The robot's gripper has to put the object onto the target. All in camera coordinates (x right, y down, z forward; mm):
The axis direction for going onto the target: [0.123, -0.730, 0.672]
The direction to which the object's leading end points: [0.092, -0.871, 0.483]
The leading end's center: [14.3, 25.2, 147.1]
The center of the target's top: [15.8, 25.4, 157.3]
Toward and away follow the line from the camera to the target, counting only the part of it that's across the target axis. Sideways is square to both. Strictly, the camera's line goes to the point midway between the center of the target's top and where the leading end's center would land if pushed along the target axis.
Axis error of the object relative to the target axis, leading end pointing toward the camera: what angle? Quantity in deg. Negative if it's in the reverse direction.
14
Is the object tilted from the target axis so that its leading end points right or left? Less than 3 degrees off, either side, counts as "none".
none
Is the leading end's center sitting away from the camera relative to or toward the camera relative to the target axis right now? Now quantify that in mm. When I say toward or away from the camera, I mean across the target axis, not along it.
7.6 mm toward
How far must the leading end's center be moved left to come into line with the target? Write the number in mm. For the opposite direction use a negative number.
-0.4
